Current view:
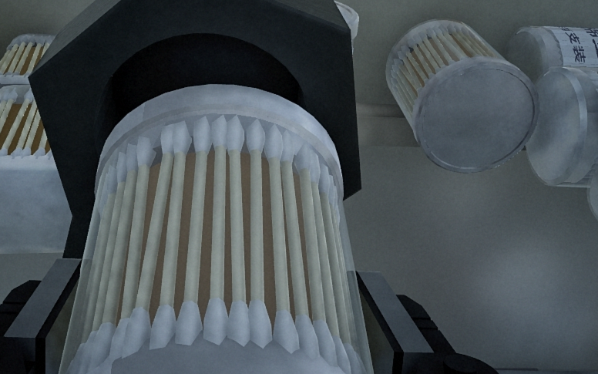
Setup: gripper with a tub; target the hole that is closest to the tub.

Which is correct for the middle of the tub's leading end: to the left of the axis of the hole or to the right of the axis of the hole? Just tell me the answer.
right
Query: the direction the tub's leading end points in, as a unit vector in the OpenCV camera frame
[-0.02, -0.65, 0.76]
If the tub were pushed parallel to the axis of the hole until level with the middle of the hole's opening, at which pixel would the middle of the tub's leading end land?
(220, 140)
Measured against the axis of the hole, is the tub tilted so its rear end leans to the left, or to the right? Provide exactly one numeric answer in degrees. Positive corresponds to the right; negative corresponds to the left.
0
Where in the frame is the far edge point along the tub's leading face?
(218, 253)
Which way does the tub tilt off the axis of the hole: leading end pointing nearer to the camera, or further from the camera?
nearer
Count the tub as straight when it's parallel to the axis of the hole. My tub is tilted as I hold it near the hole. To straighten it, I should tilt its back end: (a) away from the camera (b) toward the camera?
b
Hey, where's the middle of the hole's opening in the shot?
(204, 137)
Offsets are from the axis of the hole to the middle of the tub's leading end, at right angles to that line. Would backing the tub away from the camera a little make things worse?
Yes
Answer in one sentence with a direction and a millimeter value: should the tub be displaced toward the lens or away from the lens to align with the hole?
It should be displaced 0.8 mm toward the lens.
